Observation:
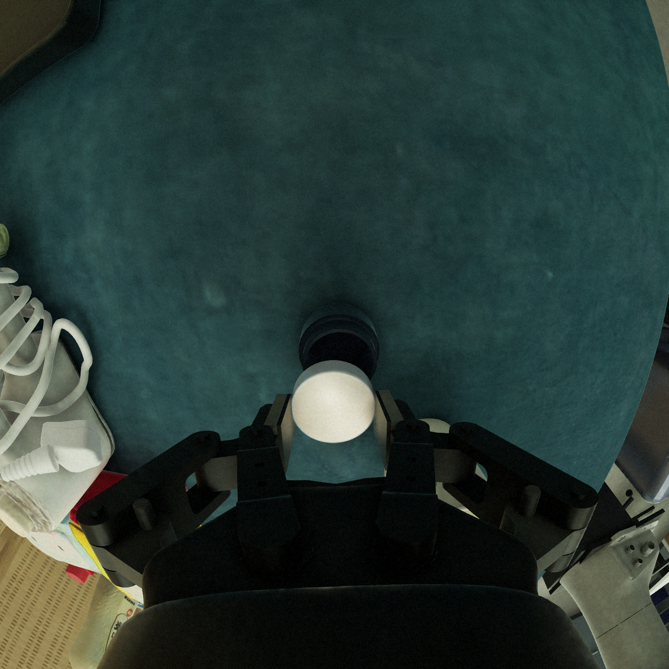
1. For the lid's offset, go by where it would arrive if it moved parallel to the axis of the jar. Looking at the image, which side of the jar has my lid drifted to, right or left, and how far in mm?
Left, 4 mm
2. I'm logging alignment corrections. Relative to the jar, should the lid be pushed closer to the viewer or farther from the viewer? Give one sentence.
It should be pushed closer to the viewer.
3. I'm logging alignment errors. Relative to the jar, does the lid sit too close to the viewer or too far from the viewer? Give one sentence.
It sits too far from the viewer.
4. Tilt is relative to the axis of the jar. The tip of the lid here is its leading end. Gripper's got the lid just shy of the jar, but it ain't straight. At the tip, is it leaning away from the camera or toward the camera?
Away
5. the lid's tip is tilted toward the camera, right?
no
